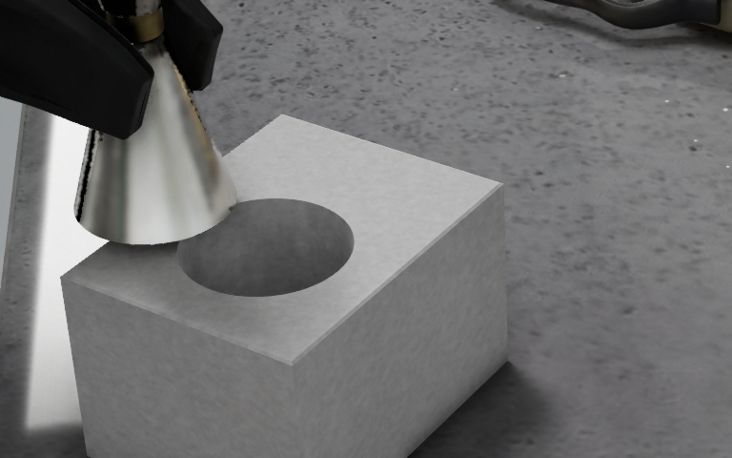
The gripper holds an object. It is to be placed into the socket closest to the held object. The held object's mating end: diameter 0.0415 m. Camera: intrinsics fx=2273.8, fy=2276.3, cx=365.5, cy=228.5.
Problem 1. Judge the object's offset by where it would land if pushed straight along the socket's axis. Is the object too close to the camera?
No.
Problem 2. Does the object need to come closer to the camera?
Yes.
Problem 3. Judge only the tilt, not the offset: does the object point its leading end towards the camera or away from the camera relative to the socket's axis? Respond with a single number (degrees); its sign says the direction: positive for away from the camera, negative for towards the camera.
-1
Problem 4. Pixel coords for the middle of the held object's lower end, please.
(155, 201)
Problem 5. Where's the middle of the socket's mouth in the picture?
(265, 246)
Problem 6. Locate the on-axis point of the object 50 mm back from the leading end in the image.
(135, 24)
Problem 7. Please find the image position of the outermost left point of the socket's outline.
(176, 255)
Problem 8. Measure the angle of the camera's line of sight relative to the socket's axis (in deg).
57°
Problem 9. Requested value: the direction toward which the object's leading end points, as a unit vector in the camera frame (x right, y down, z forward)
[0.05, 0.85, 0.53]
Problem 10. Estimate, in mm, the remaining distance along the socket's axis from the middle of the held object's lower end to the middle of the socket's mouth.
3 mm
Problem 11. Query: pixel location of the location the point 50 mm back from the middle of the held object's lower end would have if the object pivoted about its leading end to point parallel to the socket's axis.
(134, 26)
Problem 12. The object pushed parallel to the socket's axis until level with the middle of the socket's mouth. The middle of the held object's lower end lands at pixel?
(156, 210)
